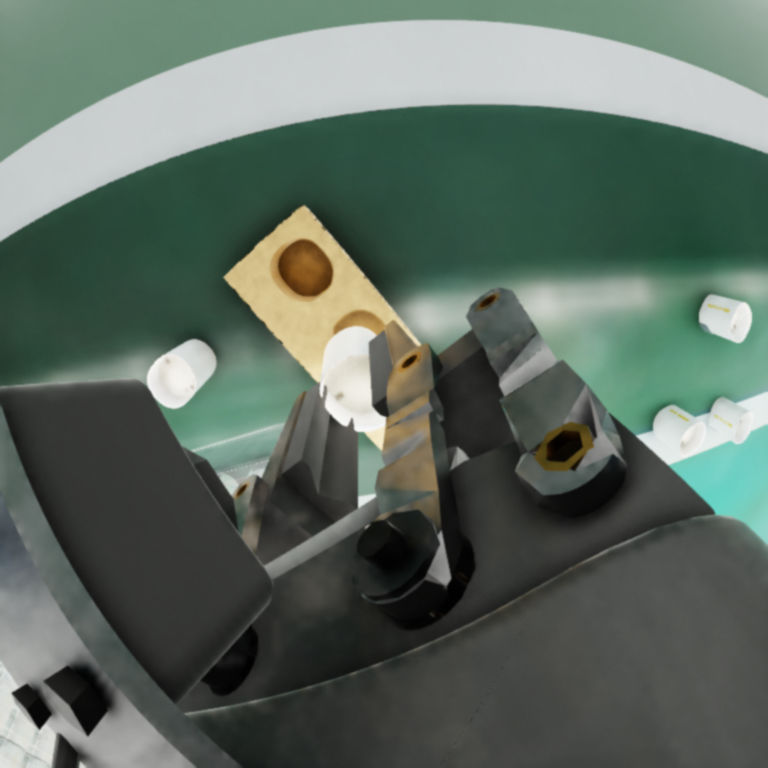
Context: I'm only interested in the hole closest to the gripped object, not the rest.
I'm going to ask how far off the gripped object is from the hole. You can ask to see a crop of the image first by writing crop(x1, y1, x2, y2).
crop(300, 270, 450, 420)
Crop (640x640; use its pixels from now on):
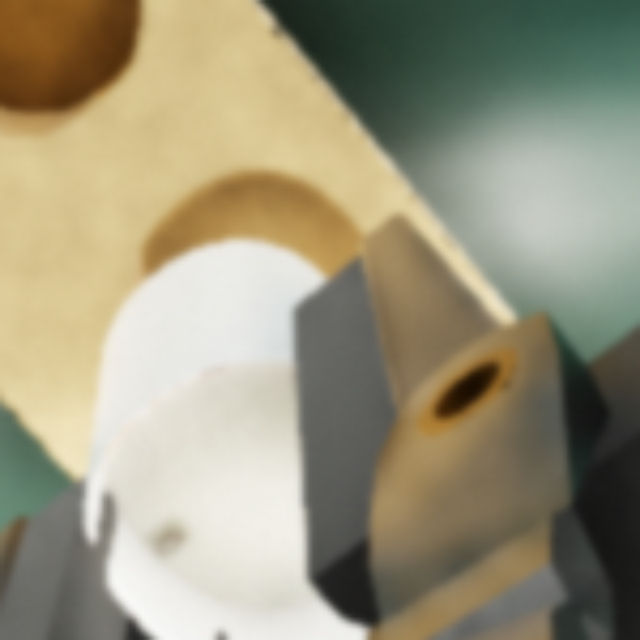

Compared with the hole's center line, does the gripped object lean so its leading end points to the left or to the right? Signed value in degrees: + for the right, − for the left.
-2

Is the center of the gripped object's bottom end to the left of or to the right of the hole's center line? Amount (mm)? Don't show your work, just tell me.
left, 2.2 mm

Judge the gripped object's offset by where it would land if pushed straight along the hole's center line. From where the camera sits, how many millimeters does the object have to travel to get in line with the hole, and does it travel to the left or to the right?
2.2 mm, to the right

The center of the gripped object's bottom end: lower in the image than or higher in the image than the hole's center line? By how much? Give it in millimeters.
lower, 0.5 mm

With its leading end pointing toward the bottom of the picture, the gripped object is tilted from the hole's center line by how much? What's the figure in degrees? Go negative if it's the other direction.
-5

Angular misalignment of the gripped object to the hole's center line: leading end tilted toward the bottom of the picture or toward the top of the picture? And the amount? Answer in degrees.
up, 5°

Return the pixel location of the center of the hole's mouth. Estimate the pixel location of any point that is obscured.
[265, 304]

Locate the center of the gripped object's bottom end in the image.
[249, 381]

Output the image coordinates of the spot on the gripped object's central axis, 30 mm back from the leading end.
[268, 508]

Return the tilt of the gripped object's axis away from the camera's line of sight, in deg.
21°

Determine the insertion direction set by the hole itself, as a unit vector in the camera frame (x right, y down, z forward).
[-0.07, -0.34, 0.94]

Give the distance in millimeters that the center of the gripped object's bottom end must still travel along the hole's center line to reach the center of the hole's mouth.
Unclear from nearly end-on: probably 16 to 36 mm. A look from the side would help.

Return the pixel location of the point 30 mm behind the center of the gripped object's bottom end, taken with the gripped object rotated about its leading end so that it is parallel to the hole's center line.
[253, 482]

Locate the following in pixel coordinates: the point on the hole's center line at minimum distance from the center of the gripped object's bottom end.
[271, 375]

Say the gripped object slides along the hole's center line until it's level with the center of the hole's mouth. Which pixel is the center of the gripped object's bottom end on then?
[247, 308]
